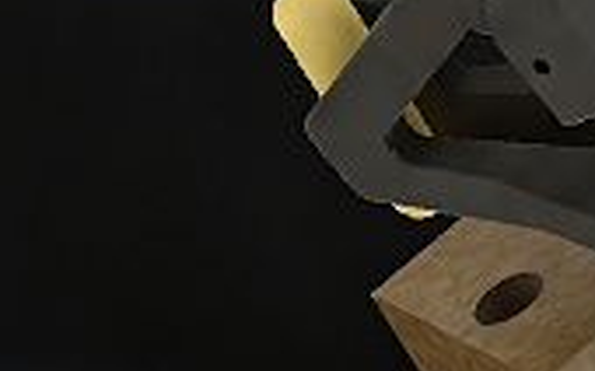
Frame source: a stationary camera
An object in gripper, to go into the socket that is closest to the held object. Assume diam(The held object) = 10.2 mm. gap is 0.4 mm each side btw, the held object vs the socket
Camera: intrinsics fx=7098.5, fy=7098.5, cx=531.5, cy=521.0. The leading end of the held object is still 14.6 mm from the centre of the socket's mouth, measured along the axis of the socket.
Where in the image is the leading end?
[434, 205]
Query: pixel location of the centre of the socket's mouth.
[508, 298]
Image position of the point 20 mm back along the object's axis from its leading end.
[364, 95]
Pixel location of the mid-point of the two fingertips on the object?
[355, 131]
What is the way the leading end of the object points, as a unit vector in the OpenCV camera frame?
[0.48, 0.73, 0.49]
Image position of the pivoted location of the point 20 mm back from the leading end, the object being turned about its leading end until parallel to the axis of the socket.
[364, 96]
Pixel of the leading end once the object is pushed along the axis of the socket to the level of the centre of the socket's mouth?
[485, 283]
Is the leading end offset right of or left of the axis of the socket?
left
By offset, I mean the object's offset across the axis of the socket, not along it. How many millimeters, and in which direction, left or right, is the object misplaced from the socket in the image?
2 mm, left
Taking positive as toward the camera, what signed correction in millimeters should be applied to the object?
+8 mm
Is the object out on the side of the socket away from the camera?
Yes
